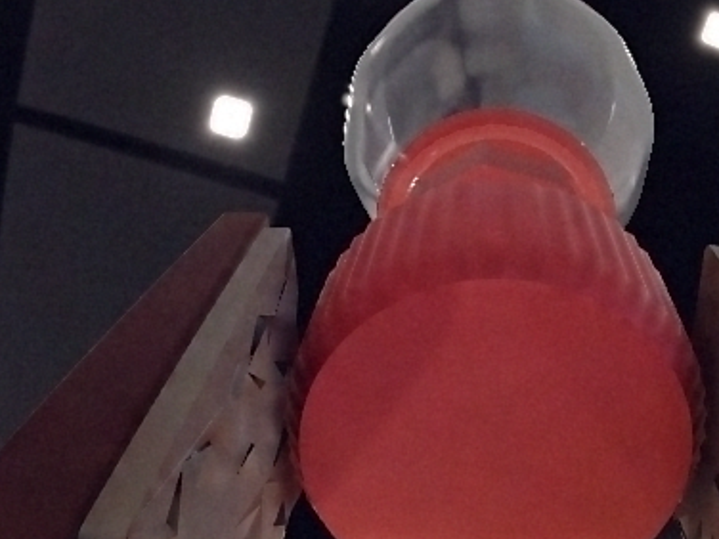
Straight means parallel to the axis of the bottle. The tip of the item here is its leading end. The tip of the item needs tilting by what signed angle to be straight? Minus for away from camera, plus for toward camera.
-3°
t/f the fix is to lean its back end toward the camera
true
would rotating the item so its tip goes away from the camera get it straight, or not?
yes
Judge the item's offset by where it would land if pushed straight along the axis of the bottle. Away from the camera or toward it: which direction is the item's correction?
Away from the camera.
